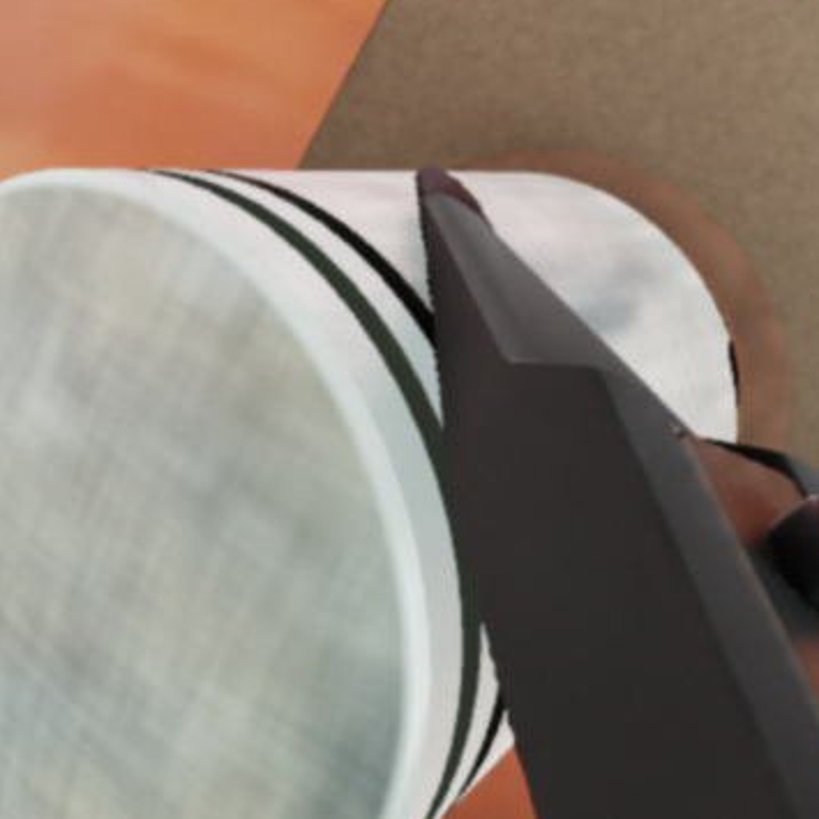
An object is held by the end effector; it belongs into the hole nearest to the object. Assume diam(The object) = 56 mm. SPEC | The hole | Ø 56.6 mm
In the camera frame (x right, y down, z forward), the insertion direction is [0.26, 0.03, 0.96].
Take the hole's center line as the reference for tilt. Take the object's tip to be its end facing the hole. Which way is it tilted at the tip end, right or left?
right
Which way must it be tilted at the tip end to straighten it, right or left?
left
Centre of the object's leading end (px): x=514, y=398
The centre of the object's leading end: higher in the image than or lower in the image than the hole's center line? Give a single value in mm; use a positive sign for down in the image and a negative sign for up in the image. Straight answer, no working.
0.0
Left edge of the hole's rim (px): x=340, y=388
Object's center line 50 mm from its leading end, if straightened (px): x=412, y=436
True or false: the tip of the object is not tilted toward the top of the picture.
False
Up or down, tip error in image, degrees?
Up 7°
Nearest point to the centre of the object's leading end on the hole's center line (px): x=513, y=398
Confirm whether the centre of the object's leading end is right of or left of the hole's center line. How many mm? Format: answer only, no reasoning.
0.0 mm
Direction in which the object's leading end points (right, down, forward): [0.53, -0.10, 0.84]
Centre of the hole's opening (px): x=532, y=391
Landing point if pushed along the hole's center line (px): x=532, y=391
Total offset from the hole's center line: 0.0 mm
